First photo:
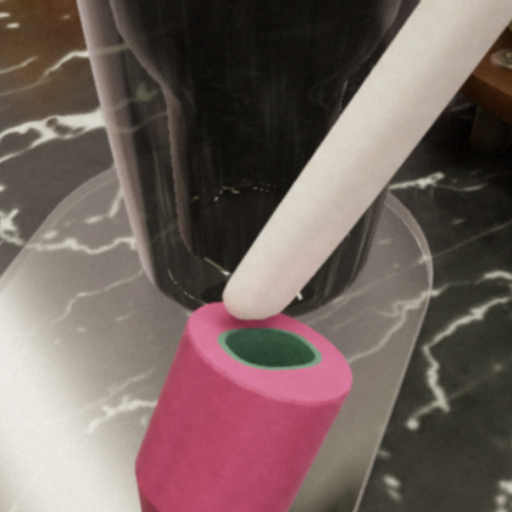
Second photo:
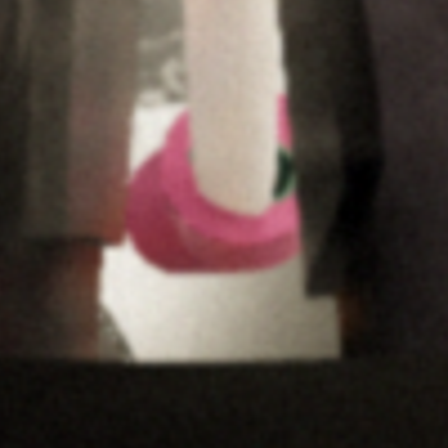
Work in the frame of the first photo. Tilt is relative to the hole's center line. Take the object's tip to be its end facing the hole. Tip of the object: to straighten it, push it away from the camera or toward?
Toward
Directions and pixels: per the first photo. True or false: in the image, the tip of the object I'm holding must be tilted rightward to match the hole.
True
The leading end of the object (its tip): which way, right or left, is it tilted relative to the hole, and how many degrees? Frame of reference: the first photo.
Left, 12°
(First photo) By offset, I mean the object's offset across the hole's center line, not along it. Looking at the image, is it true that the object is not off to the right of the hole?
Yes
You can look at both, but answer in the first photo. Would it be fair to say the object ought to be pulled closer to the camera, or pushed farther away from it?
pulled
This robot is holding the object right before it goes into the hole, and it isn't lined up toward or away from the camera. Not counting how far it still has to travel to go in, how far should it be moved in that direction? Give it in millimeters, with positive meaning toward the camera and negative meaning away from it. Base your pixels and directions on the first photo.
+4 mm
